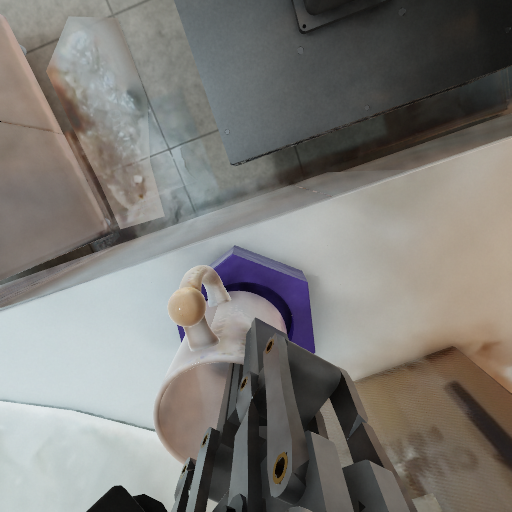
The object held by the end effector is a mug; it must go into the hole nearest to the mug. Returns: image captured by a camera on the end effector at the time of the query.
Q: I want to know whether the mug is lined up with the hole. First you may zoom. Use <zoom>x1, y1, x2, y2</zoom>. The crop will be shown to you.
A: <zoom>160, 260, 360, 460</zoom>
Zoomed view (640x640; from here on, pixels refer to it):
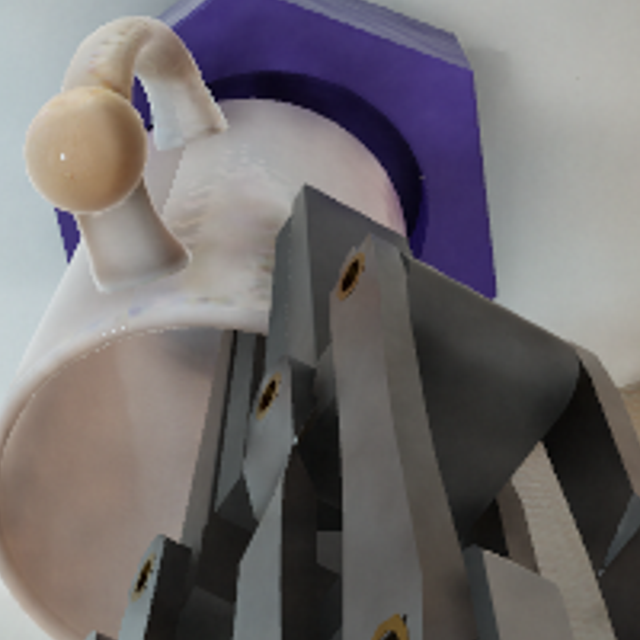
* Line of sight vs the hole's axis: 29°
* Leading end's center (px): (252, 235)
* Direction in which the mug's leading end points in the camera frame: [0.02, -0.26, 0.97]
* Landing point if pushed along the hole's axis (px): (253, 226)
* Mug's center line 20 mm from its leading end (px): (246, 276)
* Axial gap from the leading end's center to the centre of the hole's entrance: 4.7 mm
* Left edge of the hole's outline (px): (117, 204)
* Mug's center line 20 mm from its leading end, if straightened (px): (248, 276)
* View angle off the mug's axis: 30°
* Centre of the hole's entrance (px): (272, 217)
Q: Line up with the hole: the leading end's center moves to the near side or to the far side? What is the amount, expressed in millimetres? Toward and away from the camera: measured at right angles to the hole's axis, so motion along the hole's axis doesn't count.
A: 3.4 mm to the near side
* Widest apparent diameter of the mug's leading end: 296 px
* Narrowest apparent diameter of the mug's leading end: 265 px
